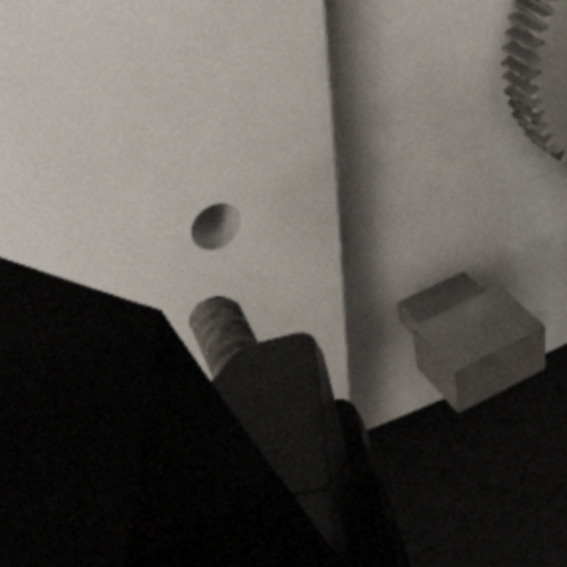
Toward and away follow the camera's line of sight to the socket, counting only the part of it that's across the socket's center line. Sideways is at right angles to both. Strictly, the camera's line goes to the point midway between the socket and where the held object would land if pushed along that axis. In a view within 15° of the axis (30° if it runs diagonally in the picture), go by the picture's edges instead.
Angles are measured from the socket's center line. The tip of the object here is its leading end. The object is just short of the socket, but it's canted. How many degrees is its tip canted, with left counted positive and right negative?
-6°

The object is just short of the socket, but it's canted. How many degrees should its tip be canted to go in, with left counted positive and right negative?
+6°

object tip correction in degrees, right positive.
-6

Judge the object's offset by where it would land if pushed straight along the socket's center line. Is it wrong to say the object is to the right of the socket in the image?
Yes

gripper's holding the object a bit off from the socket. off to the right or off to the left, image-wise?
to the left

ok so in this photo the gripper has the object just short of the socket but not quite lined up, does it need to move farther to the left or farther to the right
farther to the right

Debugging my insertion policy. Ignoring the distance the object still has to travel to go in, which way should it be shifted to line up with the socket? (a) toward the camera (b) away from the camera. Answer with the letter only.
b

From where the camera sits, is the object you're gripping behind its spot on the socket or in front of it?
In front
